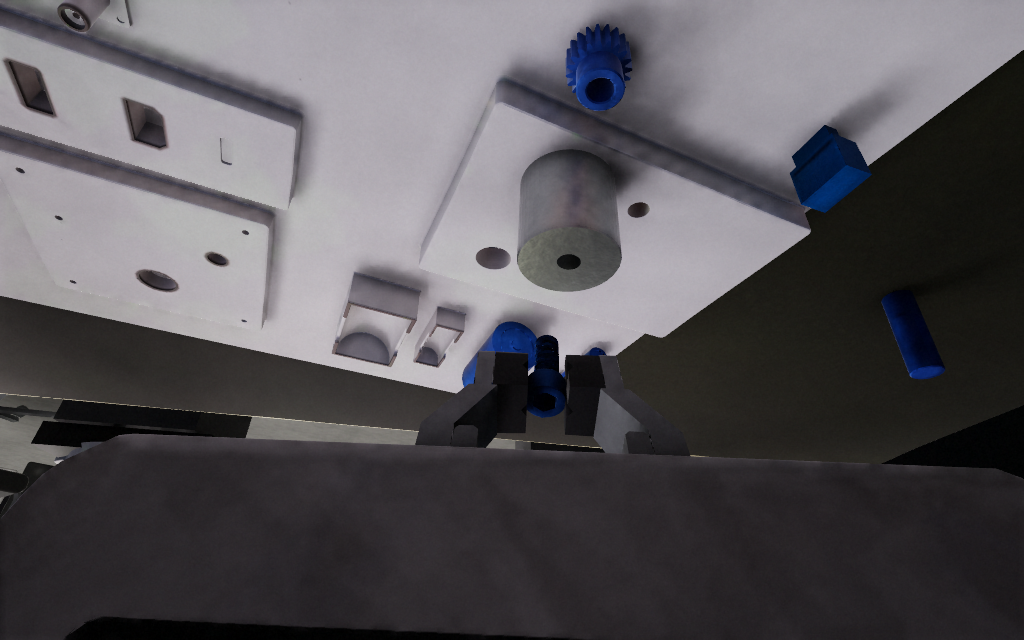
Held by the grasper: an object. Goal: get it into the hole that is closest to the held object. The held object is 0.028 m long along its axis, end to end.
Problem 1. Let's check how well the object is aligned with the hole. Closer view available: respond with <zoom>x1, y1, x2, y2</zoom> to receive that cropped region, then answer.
<zoom>370, 220, 680, 530</zoom>
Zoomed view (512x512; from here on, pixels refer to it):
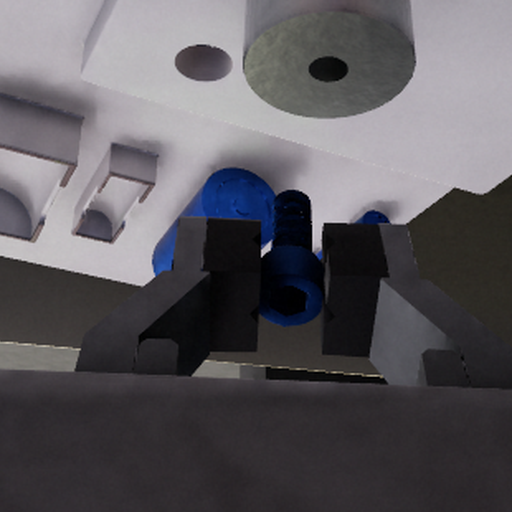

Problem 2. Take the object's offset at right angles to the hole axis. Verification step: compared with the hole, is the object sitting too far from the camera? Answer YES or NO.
NO

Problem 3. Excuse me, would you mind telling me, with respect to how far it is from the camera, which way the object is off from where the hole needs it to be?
Too near the camera

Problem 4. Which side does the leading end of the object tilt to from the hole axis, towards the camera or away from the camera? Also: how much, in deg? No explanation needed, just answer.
Away, 23.1 degrees

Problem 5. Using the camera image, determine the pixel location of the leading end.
[291, 203]

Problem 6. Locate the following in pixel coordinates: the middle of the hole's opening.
[328, 69]

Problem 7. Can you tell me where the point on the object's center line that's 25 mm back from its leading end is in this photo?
[289, 288]

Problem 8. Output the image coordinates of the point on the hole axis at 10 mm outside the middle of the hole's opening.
[329, 105]

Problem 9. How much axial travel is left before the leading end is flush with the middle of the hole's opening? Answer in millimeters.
36.1 mm

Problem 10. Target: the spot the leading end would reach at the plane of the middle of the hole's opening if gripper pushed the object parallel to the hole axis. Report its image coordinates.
[292, 63]
